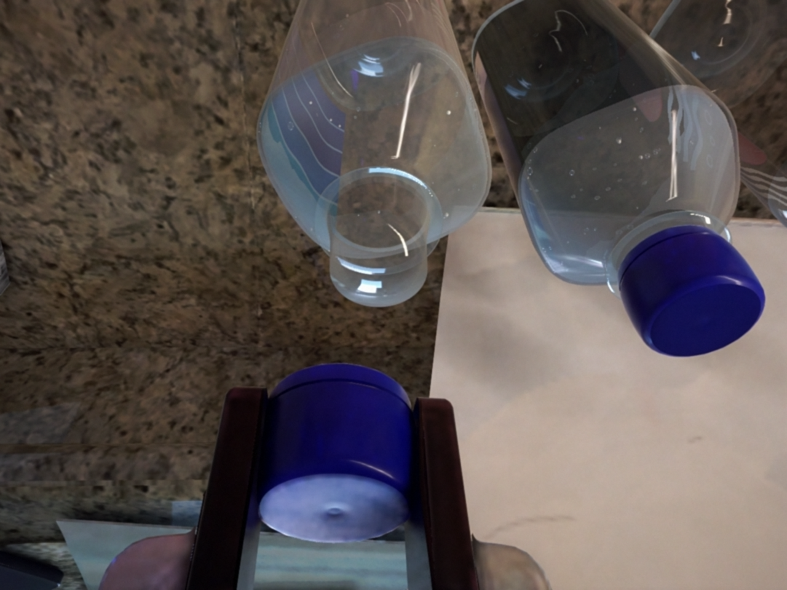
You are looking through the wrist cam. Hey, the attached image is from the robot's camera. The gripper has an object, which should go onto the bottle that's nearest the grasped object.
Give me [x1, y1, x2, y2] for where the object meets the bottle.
[70, 160, 500, 590]
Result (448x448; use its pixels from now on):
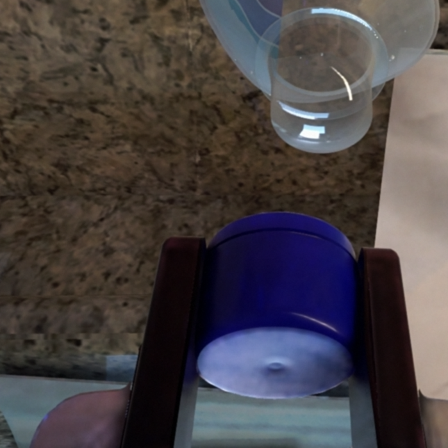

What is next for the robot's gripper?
Move the object 7.5 mm right and 9.7 mm closer to the camera. Then guide it straight on.
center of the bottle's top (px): (321, 116)
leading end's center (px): (281, 257)
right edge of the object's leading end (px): (355, 257)
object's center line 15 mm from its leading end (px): (277, 328)
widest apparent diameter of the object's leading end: 149 px
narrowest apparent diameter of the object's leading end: 88 px
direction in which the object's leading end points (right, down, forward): [-0.03, -0.68, 0.73]
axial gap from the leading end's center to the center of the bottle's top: 30.8 mm
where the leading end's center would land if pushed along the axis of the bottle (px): (287, 147)
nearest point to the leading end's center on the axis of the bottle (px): (322, 226)
